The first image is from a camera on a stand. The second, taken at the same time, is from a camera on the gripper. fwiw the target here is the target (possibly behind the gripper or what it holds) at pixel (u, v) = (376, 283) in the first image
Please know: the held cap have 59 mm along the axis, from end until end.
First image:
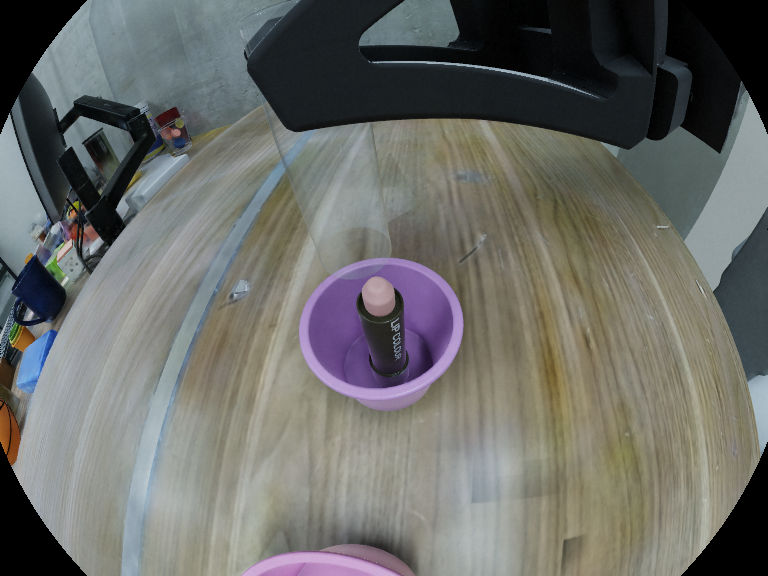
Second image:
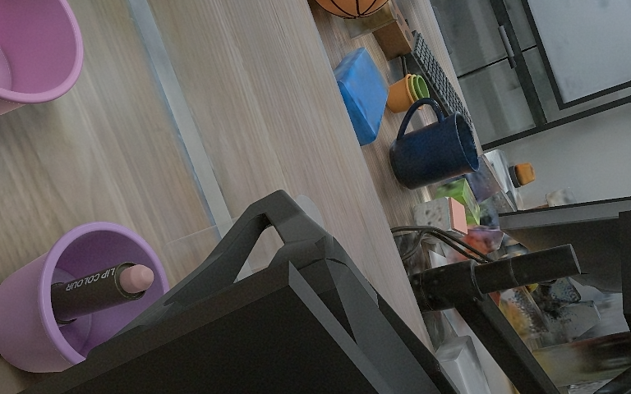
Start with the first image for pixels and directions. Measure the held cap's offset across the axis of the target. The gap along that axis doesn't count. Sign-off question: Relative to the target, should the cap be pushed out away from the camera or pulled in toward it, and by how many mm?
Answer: In toward the camera, 2.0 mm
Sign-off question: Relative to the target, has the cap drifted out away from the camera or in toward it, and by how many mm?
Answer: Out away from the camera, 2.0 mm
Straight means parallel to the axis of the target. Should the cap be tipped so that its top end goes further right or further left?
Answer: right
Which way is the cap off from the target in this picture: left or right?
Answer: left
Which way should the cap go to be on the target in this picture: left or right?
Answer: right
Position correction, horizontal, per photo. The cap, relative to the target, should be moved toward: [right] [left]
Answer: Right
